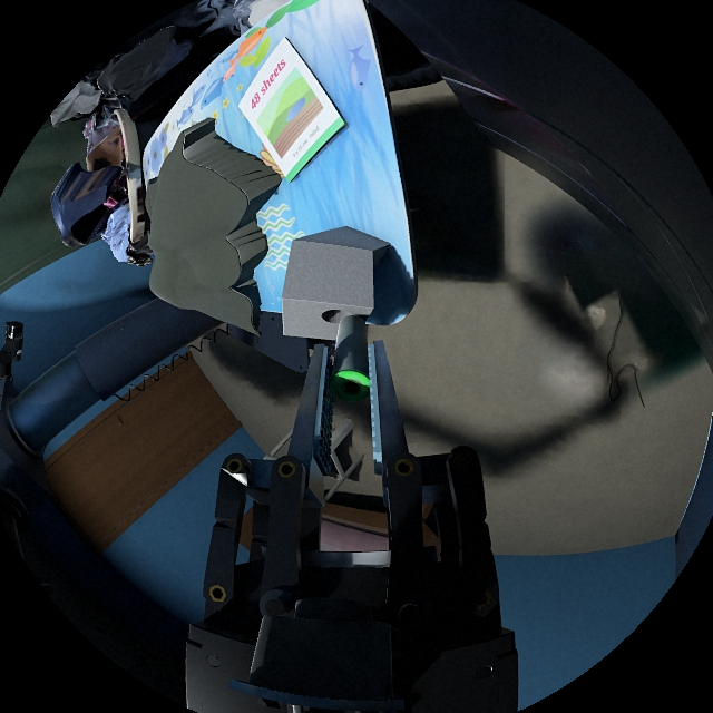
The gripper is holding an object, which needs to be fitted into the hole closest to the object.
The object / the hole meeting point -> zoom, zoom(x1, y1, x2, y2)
zoom(270, 310, 420, 460)
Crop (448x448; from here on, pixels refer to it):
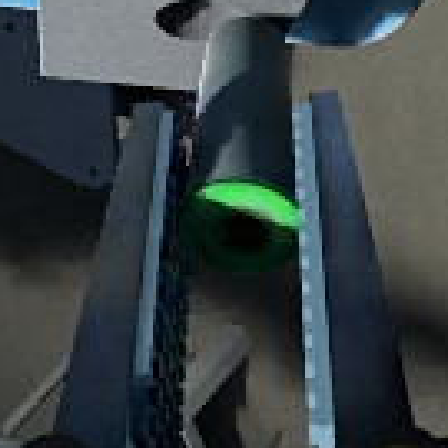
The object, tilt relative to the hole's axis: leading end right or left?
right
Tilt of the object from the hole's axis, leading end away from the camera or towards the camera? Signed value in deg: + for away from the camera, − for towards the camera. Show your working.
If it were straight, the object would be seen about 64° from end-on
It's seen about 26° from end-on
Its tail end leans 64 - 26 = 38° towards the camera, so its leading end points away from the camera
Final answer: 38
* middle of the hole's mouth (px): (202, 21)
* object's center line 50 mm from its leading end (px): (241, 168)
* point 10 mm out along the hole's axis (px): (200, 59)
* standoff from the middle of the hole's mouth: 6.6 mm
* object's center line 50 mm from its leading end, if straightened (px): (243, 260)
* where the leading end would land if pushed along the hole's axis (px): (248, 23)
